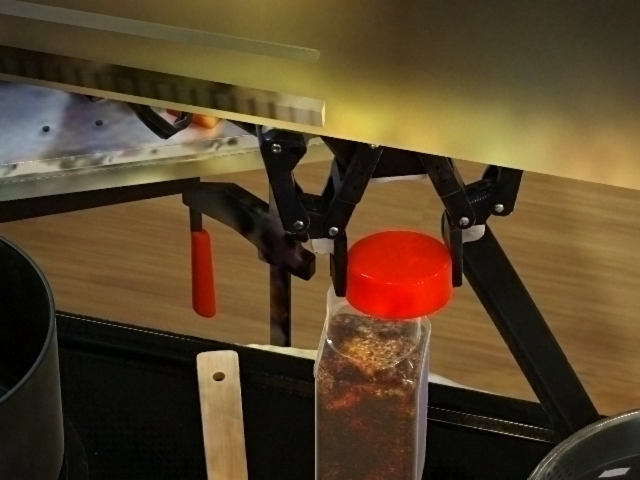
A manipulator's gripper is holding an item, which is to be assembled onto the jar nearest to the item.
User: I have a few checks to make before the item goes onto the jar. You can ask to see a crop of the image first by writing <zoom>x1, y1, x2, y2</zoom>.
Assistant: <zoom>290, 180, 530, 420</zoom>
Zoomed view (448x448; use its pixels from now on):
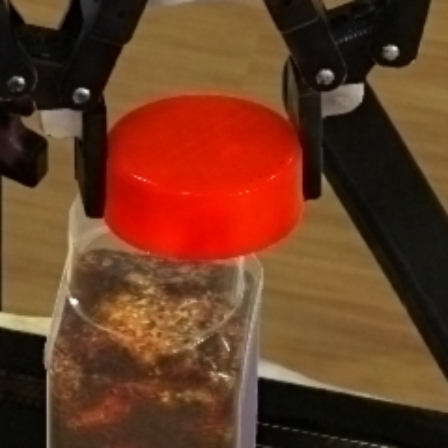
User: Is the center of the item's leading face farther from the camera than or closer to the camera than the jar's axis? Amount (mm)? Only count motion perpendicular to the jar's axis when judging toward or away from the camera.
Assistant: 4 mm closer
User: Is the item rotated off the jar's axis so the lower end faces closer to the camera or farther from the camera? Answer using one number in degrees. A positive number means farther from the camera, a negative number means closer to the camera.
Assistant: -11.3
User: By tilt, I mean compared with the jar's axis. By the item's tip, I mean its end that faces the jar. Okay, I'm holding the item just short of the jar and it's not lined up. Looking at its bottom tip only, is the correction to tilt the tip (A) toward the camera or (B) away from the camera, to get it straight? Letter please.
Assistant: B
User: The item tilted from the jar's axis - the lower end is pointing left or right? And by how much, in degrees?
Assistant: 2.3° right
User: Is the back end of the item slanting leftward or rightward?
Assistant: It slants leftward.
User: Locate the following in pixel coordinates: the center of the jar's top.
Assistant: [157, 221]
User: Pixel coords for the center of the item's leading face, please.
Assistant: [202, 207]
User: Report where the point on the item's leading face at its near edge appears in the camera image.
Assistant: [199, 262]
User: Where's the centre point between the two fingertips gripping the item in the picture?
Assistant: [199, 202]
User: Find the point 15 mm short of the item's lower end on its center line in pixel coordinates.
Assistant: [202, 162]
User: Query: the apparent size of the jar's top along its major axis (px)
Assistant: 177
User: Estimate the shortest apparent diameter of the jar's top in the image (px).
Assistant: 122
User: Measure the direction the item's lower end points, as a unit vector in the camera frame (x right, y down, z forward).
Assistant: [0.02, 0.86, 0.51]
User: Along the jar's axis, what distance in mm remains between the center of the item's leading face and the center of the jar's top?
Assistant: 10 mm
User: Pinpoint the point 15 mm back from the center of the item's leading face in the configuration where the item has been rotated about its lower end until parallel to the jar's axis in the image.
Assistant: [204, 168]
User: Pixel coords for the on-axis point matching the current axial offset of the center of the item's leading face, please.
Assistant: [158, 195]
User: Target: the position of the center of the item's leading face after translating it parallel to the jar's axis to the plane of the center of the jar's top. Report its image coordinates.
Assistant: [201, 233]
